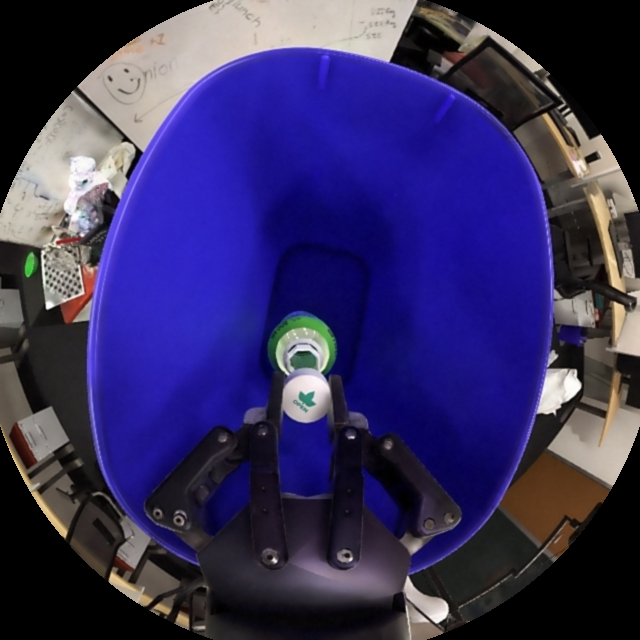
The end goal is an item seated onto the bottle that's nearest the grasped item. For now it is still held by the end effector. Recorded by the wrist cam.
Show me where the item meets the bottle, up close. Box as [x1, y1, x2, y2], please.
[250, 310, 370, 430]
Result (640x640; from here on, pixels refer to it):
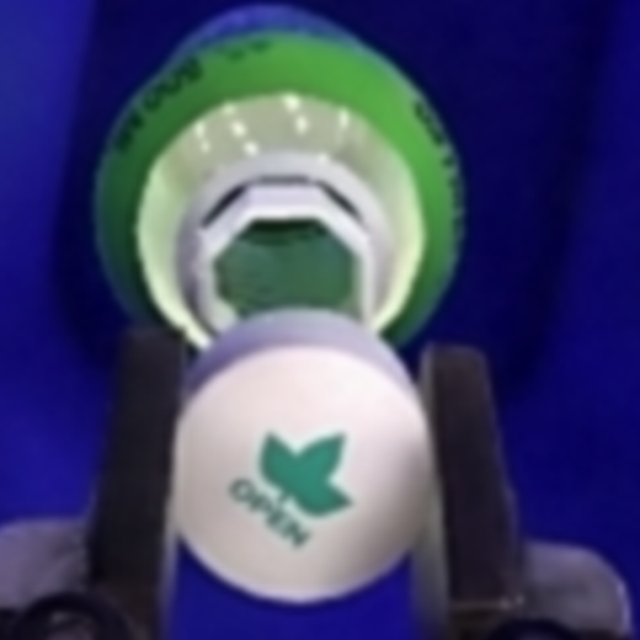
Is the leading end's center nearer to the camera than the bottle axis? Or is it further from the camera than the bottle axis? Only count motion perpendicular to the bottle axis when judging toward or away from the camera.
Further
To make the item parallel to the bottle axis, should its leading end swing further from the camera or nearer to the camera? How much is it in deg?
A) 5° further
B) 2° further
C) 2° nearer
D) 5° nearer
D
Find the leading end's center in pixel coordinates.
x=296, y=425
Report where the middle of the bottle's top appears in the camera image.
x=286, y=292
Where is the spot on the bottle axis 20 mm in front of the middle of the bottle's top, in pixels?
x=291, y=335
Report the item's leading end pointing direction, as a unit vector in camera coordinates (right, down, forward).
[-0.08, 0.02, 1.00]
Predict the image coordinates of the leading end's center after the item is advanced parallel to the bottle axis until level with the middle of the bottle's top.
x=293, y=389
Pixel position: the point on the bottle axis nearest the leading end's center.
x=289, y=320
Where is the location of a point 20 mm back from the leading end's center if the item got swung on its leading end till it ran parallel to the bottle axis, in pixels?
x=303, y=490
